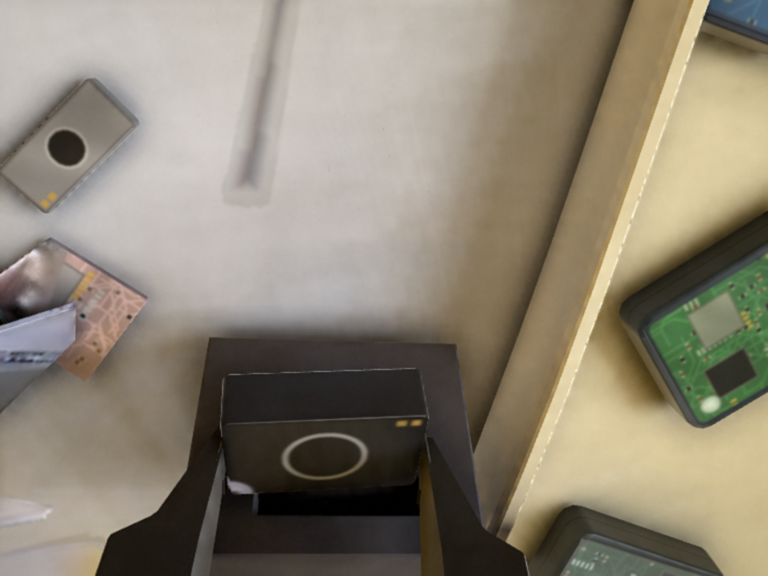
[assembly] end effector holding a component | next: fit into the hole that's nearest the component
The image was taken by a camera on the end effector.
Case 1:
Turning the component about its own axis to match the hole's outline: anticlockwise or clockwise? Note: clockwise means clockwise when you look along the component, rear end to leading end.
clockwise
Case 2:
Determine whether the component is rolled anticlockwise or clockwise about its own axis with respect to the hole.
anticlockwise
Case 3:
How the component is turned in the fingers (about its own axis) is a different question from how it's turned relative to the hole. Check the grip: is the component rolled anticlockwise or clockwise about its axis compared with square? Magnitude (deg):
anticlockwise, 6 deg
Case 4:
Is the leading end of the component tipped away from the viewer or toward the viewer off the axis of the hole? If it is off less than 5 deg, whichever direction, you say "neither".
neither
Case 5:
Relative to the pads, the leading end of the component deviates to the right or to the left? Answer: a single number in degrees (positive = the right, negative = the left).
+2
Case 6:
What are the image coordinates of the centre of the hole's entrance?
(344, 489)
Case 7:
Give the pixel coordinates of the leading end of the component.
(321, 466)
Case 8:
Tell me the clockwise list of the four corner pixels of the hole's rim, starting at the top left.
(256, 464), (430, 466), (435, 516), (251, 515)
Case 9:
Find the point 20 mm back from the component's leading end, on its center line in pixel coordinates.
(324, 406)
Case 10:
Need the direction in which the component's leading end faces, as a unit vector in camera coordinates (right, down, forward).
[-0.08, 0.70, 0.71]
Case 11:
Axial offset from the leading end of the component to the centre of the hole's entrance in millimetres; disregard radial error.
7.7 mm
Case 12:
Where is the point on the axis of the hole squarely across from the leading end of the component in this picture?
(346, 469)
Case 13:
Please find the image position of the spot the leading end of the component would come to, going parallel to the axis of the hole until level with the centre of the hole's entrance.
(320, 486)
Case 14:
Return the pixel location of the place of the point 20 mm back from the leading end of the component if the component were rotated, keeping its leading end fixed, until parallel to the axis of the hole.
(325, 404)
